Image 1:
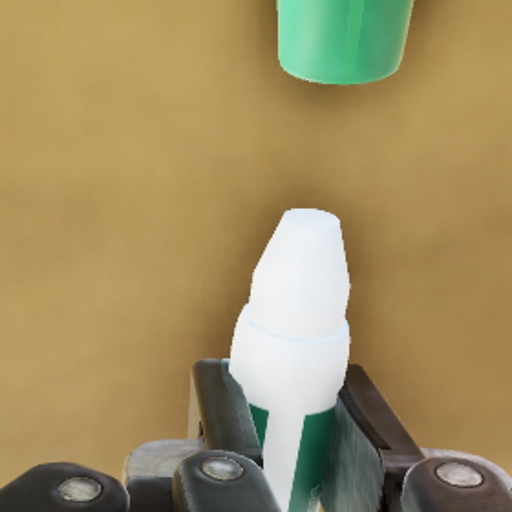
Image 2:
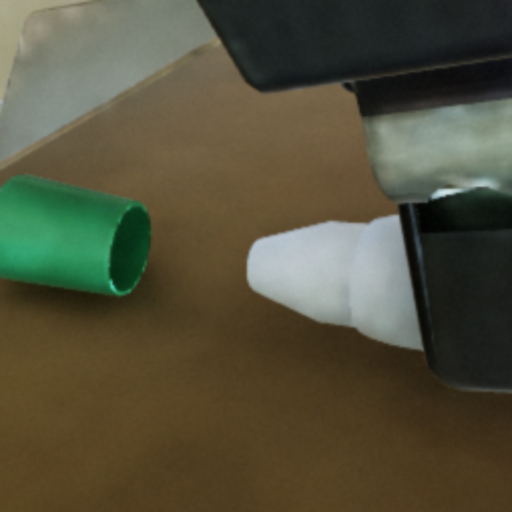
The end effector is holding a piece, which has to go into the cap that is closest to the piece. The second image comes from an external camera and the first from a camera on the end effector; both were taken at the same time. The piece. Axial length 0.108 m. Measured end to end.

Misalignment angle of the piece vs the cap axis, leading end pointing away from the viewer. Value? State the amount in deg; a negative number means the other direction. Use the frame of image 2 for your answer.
9

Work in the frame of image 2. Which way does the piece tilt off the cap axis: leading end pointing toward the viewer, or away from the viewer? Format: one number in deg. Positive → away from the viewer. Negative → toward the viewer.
9

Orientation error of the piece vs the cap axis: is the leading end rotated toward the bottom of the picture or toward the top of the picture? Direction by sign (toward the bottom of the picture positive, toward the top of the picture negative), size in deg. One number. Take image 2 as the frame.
4

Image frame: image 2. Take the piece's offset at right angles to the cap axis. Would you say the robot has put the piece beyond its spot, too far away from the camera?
No

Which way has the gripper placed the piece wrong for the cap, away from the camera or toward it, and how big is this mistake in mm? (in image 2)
Toward the camera, 4 mm.

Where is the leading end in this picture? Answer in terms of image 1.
[311, 218]

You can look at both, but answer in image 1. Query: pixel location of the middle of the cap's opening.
[338, 62]

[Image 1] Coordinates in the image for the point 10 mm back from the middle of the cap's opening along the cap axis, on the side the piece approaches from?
[332, 129]

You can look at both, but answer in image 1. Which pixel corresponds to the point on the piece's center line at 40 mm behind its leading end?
[273, 445]

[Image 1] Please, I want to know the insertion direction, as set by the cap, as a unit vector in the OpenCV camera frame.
[-0.05, -0.82, -0.57]

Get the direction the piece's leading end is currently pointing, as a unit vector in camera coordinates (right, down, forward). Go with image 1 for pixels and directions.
[0.06, -0.89, -0.45]

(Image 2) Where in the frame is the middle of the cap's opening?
[130, 249]

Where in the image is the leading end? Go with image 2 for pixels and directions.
[259, 264]

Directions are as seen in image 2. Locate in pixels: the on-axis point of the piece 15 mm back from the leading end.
[362, 275]

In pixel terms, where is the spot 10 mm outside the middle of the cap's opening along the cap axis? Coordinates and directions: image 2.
[187, 260]

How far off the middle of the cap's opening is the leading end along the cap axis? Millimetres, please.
23 mm

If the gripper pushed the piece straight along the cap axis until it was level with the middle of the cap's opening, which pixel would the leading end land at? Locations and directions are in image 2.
[122, 238]

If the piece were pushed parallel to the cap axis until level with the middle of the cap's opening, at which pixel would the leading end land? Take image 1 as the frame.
[323, 71]

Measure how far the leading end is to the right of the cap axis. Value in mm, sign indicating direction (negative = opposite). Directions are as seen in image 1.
-2
